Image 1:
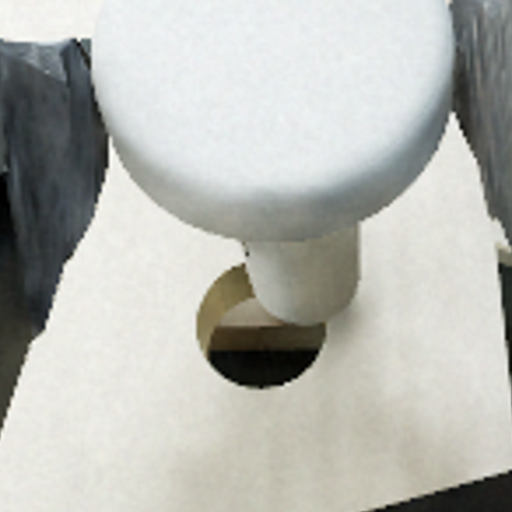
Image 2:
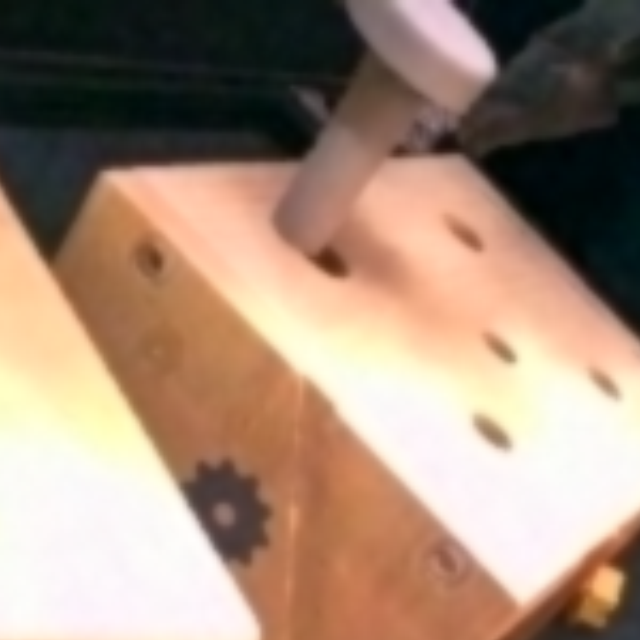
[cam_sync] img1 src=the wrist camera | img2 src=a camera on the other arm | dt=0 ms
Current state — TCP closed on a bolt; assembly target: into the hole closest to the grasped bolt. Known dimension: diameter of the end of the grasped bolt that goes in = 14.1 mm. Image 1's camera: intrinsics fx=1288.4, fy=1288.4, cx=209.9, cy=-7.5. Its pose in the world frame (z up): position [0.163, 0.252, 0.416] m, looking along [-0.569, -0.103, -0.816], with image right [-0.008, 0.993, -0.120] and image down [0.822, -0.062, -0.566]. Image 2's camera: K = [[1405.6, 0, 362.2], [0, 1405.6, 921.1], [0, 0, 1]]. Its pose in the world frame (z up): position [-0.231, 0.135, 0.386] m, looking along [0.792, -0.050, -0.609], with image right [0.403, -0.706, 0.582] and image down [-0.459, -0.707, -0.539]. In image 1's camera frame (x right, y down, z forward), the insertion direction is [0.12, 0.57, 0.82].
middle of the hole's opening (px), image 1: (261, 322)
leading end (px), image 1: (305, 274)
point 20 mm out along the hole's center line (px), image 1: (245, 259)
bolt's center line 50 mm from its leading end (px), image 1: (273, 60)
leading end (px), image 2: (294, 235)
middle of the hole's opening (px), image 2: (320, 253)
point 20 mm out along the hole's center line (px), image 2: (369, 182)
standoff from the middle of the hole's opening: 1 mm
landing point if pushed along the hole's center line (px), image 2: (292, 238)
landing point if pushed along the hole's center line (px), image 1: (305, 276)
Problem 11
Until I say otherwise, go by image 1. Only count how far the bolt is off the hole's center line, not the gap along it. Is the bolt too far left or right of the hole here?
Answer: right
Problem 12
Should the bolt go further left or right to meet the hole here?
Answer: left
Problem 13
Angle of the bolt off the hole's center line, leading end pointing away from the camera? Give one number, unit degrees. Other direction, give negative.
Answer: -1
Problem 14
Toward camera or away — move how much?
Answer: 5 mm toward the camera.
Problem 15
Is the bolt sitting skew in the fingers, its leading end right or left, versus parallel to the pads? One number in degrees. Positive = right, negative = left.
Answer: 0
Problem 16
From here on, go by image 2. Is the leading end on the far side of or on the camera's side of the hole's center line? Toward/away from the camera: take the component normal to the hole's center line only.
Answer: camera's side
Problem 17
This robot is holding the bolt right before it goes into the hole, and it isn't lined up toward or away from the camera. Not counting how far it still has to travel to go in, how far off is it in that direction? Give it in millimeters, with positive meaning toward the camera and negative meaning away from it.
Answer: +4 mm
